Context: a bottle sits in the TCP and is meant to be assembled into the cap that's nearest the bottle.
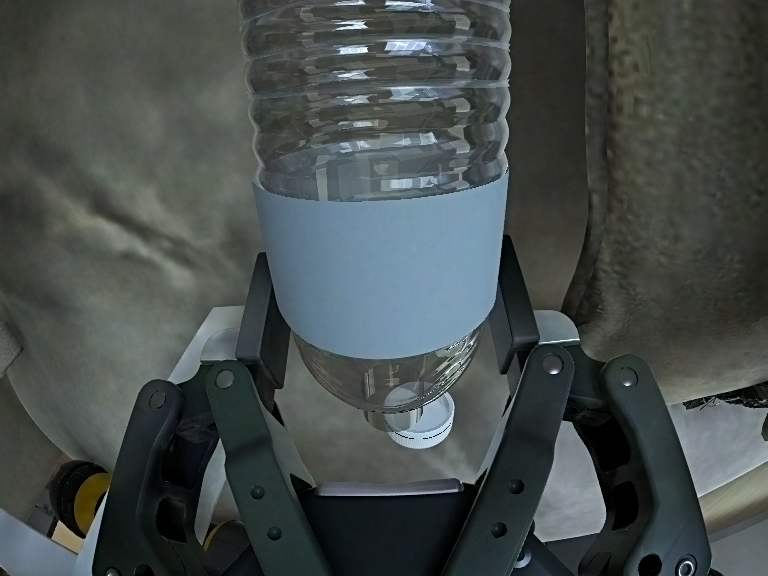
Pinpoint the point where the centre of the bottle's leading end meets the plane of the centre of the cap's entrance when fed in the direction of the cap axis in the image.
(393, 411)
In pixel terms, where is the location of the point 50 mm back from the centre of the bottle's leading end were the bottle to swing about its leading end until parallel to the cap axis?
(387, 302)
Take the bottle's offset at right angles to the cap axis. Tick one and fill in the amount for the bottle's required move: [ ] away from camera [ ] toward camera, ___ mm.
Away from camera, 2.3 mm
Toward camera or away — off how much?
2.3 mm toward the camera.
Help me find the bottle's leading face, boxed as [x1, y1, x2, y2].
[363, 387, 423, 432]
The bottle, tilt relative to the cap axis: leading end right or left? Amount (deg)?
0°
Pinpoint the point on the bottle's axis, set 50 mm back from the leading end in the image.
(387, 301)
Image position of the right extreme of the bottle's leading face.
(423, 408)
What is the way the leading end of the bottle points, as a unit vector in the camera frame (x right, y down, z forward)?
[0.05, 0.85, 0.53]
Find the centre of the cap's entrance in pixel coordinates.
(418, 405)
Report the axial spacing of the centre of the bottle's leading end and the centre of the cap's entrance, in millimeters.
1.2 mm
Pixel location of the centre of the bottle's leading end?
(393, 408)
